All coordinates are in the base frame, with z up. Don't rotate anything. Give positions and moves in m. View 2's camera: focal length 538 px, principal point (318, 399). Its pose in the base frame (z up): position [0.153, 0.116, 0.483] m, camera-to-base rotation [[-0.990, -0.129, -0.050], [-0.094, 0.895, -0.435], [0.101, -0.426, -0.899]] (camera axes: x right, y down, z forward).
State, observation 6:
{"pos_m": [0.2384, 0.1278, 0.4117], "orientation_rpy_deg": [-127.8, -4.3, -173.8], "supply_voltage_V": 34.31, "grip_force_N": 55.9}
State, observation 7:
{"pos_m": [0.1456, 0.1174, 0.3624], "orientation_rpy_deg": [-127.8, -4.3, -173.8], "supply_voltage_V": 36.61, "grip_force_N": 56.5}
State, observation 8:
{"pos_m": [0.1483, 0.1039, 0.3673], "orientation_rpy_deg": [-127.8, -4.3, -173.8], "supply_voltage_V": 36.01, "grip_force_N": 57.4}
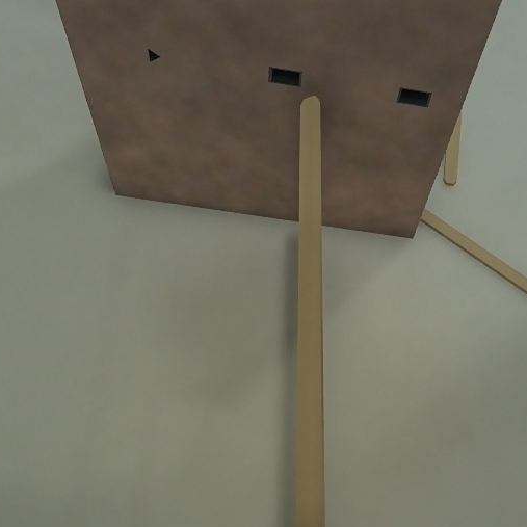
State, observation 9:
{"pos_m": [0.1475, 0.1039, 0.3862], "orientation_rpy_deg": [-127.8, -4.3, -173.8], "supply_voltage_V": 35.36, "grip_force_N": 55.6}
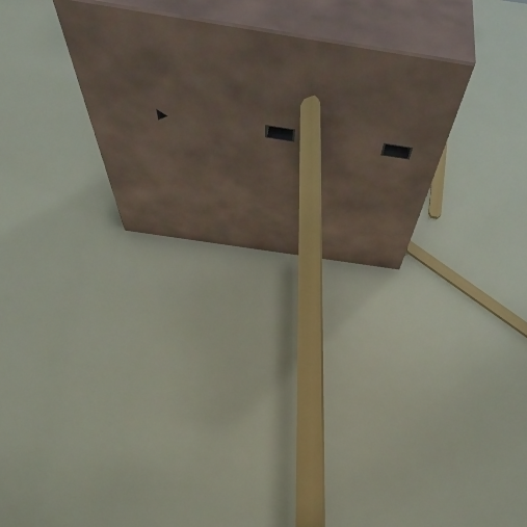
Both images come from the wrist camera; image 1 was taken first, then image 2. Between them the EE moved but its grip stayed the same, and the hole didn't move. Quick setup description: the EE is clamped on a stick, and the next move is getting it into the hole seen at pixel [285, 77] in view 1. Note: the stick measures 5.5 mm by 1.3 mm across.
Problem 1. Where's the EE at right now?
[0.1475, 0.1039, 0.3862]
